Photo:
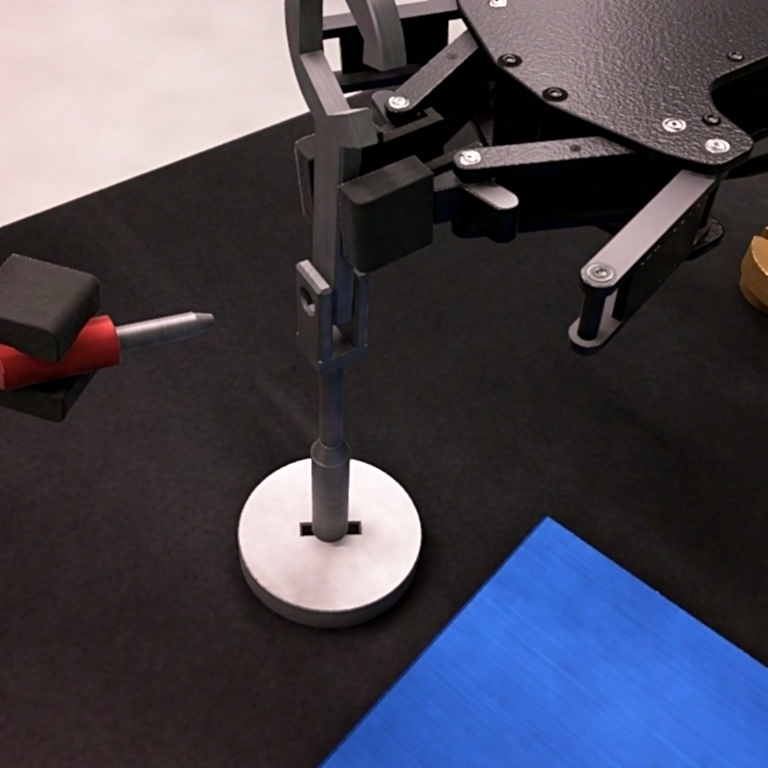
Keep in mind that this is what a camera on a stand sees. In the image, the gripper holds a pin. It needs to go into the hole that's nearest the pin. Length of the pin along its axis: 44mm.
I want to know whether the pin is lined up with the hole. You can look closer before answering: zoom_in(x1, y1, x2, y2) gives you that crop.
zoom_in(60, 170, 350, 460)
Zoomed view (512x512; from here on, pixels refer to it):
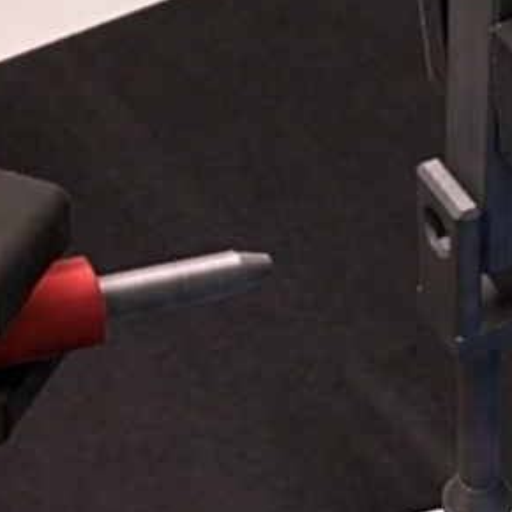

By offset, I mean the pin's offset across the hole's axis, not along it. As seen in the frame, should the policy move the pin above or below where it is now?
Below

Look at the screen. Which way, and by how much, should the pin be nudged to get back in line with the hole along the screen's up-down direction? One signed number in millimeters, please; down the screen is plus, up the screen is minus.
+2.8 mm

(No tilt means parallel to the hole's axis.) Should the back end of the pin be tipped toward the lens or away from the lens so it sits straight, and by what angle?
Away from the lens, 8°

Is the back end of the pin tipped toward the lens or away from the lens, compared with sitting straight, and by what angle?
Toward the lens, 8°
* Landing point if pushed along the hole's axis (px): (435, 207)
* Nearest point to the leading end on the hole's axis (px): (273, 288)

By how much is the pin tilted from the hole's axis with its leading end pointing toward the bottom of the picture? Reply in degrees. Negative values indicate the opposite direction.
7
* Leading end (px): (270, 265)
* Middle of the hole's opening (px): (437, 231)
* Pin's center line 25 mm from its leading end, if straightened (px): (66, 335)
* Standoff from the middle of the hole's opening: 22.3 mm
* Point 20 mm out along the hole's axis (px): (291, 282)

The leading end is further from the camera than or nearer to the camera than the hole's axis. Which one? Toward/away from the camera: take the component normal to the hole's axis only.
Nearer
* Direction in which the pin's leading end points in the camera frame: [0.83, -0.23, 0.51]
